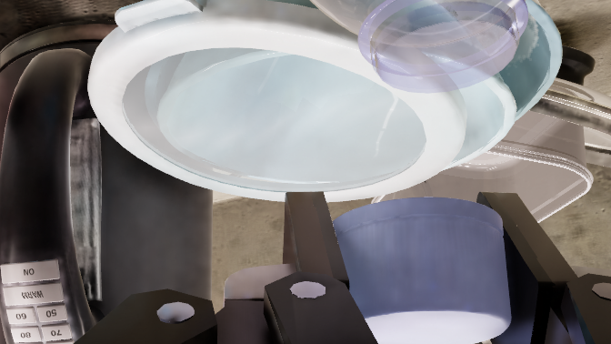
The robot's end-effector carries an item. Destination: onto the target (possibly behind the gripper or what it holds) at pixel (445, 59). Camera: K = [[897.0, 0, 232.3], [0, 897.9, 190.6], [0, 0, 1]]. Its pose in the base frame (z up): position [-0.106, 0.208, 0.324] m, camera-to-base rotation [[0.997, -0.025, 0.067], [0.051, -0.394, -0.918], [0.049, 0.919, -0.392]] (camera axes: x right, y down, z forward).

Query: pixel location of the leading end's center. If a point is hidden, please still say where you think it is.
(412, 228)

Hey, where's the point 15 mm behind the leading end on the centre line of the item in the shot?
(419, 312)

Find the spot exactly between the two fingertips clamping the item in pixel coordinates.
(394, 238)

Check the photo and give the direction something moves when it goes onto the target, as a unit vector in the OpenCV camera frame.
[-0.05, -0.92, 0.39]

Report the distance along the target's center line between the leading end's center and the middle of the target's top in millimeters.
29.7 mm

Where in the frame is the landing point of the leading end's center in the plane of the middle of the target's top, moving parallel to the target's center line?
(392, 80)

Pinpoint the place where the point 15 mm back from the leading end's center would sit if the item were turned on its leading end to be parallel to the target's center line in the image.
(424, 311)

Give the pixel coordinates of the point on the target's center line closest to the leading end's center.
(470, 211)

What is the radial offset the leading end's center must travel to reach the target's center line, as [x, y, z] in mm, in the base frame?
[8.1, 7.2, 0.0]

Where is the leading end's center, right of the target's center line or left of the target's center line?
Left

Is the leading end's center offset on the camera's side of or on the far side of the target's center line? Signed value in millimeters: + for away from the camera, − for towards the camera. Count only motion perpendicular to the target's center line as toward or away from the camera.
4.4

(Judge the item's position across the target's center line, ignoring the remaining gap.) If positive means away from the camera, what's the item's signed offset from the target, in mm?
+4.4 mm

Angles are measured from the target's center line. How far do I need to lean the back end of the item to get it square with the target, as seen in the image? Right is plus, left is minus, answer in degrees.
3°

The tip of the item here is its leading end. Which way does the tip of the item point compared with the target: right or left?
Right

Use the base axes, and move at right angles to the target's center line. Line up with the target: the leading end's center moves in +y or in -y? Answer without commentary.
+y

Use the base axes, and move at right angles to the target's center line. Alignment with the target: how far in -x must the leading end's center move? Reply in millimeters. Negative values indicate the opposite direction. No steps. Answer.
-8.1

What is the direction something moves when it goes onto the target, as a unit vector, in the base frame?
[0.00, 0.00, -1.00]
